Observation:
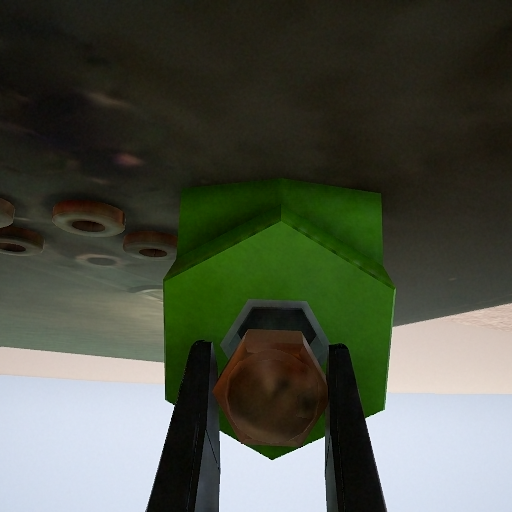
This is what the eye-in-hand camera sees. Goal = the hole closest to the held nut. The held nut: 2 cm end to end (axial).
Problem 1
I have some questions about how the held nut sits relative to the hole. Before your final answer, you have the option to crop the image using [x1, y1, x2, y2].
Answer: [150, 170, 460, 480]
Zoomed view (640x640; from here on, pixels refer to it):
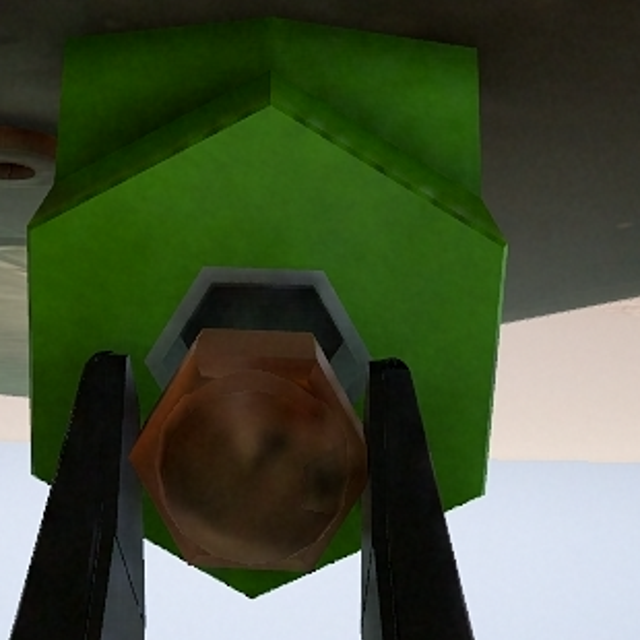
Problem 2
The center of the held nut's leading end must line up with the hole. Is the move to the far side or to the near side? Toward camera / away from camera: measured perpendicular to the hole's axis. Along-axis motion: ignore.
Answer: far side
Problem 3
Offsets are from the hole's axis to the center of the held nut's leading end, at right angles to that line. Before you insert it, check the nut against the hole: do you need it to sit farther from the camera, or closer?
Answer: Farther
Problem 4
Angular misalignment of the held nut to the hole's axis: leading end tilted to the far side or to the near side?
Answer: far side
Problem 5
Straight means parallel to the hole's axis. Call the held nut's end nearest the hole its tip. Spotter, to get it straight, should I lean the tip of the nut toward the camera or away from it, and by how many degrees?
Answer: Toward the camera, 13°
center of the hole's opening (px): [260, 365]
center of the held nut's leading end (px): [255, 421]
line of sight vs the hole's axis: 24°
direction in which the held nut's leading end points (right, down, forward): [0.04, -0.04, 1.00]
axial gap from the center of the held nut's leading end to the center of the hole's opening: 22.5 mm
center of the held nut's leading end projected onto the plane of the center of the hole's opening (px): [258, 326]
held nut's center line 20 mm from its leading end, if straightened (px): [251, 543]
